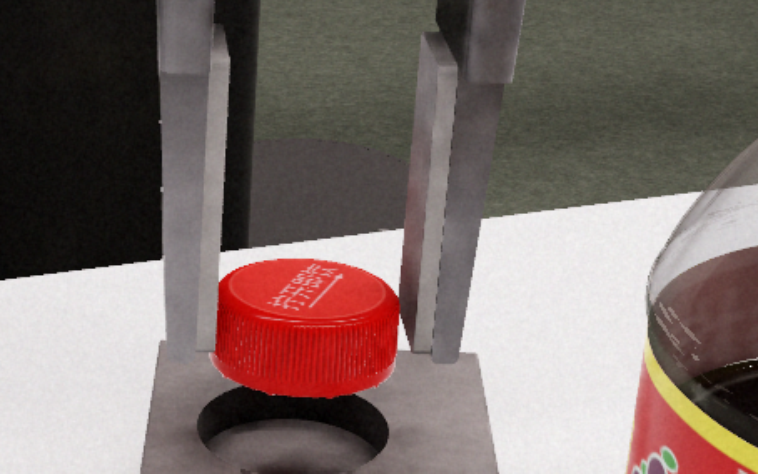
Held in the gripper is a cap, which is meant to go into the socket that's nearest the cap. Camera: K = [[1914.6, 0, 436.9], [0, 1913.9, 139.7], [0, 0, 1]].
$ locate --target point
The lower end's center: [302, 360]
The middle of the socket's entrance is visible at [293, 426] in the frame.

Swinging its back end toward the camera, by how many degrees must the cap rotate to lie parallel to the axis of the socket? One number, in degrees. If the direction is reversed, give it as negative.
+4
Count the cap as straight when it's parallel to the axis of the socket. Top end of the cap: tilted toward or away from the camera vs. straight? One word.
away
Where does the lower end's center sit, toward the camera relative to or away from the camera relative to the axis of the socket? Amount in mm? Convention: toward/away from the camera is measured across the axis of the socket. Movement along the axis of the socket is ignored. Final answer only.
4.1 mm toward
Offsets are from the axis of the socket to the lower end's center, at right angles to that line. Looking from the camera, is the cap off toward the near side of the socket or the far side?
Near side
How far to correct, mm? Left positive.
0.8 mm
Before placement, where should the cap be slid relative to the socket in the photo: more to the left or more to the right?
It should be slid more to the left.
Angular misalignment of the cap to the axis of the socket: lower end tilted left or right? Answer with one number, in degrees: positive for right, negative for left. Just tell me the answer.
0
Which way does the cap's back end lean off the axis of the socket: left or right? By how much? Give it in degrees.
0°
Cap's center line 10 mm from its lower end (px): [306, 302]
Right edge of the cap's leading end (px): [395, 365]
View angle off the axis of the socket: 60°
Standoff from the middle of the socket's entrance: 14.6 mm
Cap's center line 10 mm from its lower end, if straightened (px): [306, 304]
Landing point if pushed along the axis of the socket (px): [297, 439]
